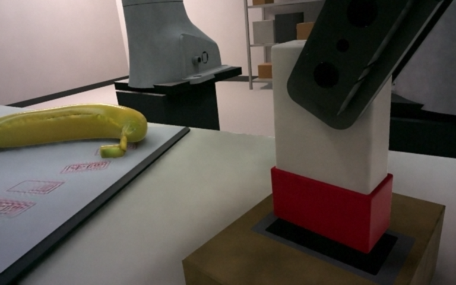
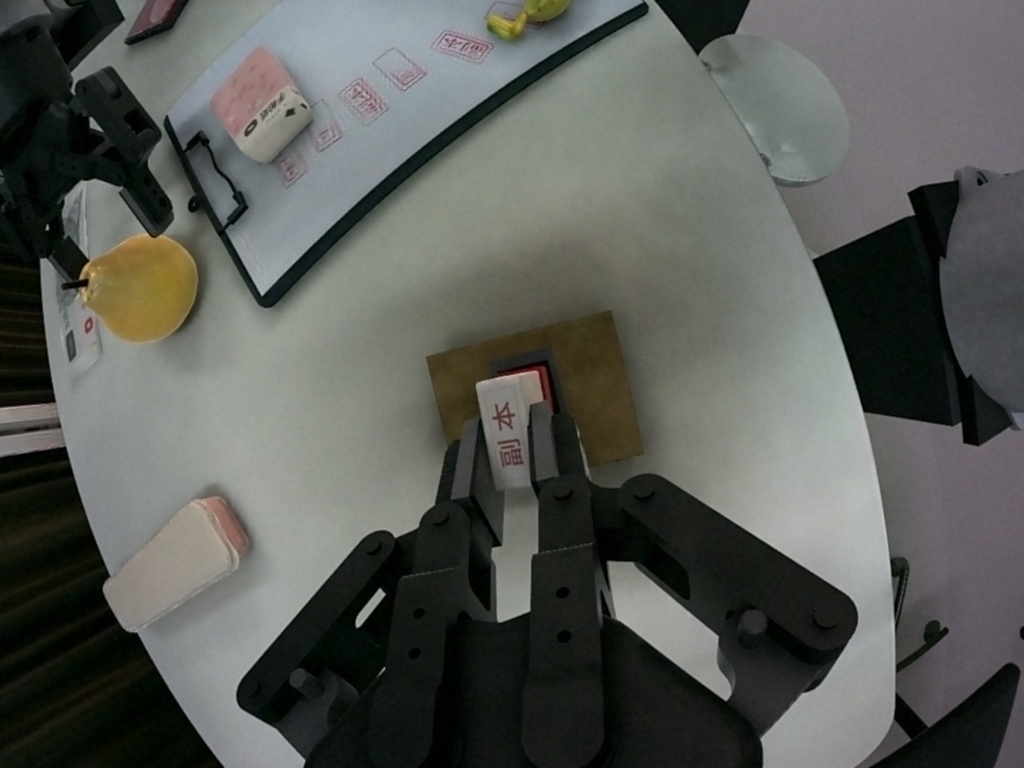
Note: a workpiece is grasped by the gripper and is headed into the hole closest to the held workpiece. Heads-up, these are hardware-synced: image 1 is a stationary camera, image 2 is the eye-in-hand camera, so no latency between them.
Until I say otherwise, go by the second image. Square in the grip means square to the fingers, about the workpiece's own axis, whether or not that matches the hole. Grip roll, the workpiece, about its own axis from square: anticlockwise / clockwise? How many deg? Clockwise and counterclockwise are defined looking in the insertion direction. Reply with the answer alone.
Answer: 5° clockwise
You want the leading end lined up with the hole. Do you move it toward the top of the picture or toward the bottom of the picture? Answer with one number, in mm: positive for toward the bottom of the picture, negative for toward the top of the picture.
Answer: 0.3
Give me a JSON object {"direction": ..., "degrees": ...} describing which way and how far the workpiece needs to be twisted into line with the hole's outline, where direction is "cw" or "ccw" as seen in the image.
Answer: {"direction": "ccw", "degrees": 3}
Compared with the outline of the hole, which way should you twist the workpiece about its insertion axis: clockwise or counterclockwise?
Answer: Twist it counterclockwise.
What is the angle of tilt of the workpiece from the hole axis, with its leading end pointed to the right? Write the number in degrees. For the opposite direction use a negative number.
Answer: 2
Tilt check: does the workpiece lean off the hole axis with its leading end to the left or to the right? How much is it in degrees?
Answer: 2° right
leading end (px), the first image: [328, 220]
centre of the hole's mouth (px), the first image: [328, 233]
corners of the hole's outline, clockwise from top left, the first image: [264, 230], [294, 203], [398, 237], [375, 276]
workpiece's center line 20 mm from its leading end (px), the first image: [328, 172]
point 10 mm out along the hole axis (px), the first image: [328, 210]
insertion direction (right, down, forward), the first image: [0.09, 0.93, 0.35]
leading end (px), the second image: [532, 412]
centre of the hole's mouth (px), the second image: [533, 412]
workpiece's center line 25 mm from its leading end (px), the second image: [524, 419]
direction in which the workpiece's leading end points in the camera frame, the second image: [0.16, -0.04, 0.99]
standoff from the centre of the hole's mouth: 5.5 mm
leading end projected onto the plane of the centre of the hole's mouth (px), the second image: [533, 411]
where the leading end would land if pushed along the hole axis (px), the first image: [328, 233]
